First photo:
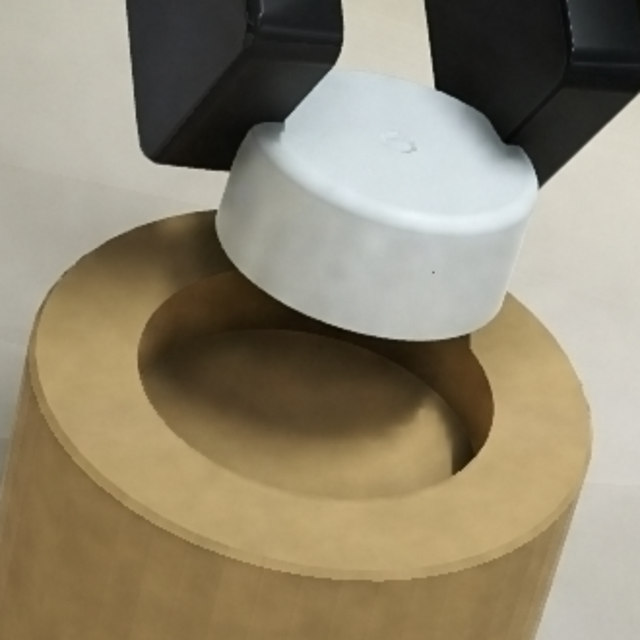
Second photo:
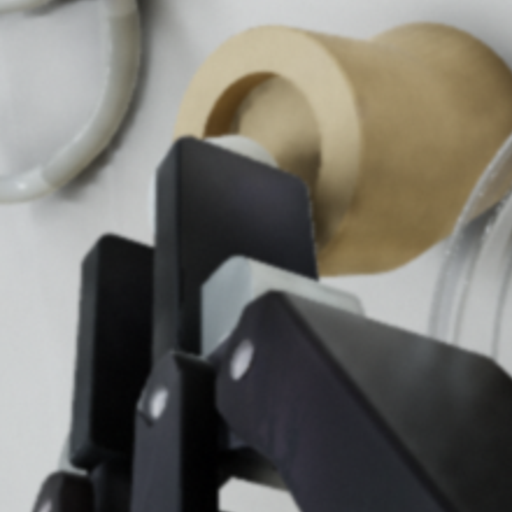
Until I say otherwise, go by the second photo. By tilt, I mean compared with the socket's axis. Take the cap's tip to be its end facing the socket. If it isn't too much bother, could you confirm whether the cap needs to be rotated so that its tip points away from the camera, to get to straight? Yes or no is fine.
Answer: Yes
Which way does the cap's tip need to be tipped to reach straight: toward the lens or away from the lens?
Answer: Away from the lens, by 2°.
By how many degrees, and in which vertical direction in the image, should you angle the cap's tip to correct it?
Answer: 8° down
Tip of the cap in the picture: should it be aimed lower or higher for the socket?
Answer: lower
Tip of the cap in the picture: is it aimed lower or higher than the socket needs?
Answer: higher
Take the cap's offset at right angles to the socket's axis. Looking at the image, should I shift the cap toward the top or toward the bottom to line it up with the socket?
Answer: Shift it toward the top of the image.
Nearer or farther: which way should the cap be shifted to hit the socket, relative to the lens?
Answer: Farther
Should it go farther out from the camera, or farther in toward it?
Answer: Farther out from the camera, 1.3 mm.
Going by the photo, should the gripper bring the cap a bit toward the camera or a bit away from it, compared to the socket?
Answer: A bit away from the camera, 1.3 mm.
